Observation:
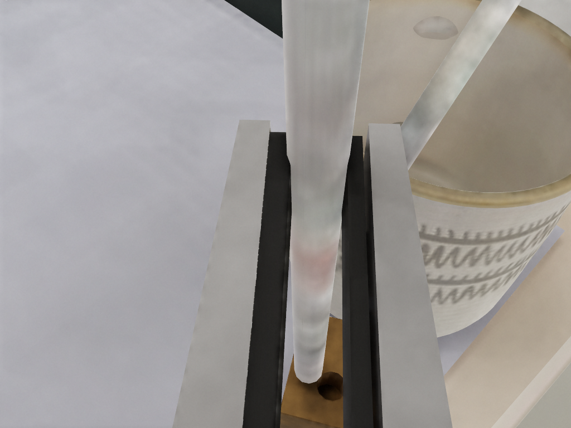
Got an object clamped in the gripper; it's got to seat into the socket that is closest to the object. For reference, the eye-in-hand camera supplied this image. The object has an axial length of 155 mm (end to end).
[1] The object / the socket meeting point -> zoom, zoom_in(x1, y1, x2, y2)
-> zoom_in(280, 290, 400, 410)
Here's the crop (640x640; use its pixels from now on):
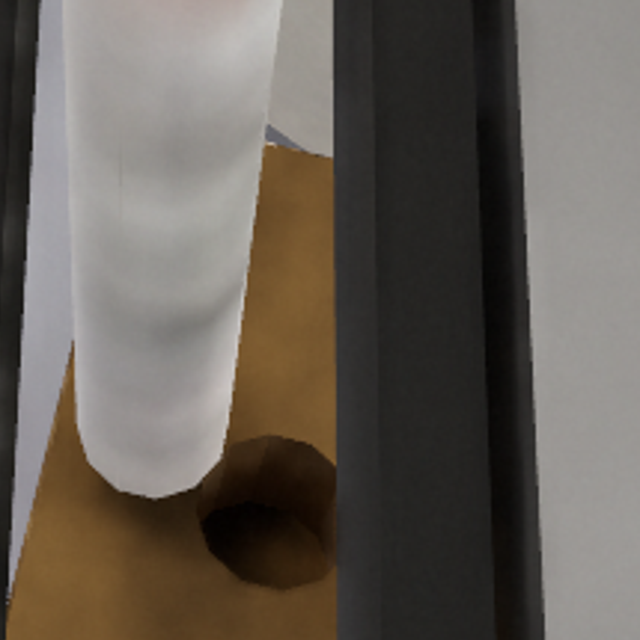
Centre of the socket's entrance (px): (276, 511)
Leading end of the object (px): (152, 429)
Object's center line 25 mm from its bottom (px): (158, 292)
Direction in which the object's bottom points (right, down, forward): [0.02, 0.48, 0.87]
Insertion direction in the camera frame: [-0.06, 0.59, 0.80]
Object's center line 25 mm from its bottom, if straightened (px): (201, 226)
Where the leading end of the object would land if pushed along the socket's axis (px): (146, 456)

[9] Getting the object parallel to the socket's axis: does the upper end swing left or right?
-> Right

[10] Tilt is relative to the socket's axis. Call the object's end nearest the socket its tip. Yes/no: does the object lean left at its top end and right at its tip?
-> yes

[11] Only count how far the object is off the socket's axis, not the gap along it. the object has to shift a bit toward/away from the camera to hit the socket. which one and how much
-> toward, 1 mm

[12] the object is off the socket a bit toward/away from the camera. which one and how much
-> away, 1 mm

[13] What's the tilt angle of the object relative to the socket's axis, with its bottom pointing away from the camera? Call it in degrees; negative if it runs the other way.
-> +9

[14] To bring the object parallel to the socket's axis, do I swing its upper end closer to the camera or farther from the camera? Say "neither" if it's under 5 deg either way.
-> Farther

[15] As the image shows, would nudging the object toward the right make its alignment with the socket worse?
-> No

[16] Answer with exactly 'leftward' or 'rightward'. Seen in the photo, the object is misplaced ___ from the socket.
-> leftward
